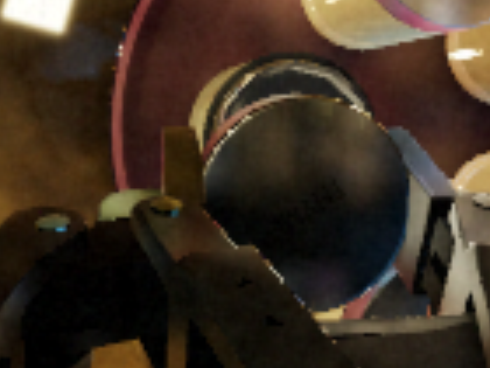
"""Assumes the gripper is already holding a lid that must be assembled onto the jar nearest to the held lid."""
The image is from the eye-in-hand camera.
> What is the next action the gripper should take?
Move the lid 4 mm right and 10 mm up in the image. Then push it straight on.

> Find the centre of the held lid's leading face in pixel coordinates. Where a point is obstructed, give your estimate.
(294, 198)

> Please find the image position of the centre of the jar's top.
(300, 144)

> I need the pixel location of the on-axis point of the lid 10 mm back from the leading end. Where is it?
(303, 206)

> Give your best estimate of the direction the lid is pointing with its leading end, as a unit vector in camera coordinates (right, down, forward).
[-0.01, -0.01, 1.00]

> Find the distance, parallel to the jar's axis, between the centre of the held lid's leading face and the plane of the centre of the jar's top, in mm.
Can't tell exactly from nearly end-on: probably 1 to 20 mm. A side view would settle it.

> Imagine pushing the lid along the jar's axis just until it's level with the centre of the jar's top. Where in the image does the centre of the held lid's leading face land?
(282, 189)

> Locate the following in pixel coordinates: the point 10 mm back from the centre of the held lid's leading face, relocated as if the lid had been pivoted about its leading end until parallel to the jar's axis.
(303, 205)

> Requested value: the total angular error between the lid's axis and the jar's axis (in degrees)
1
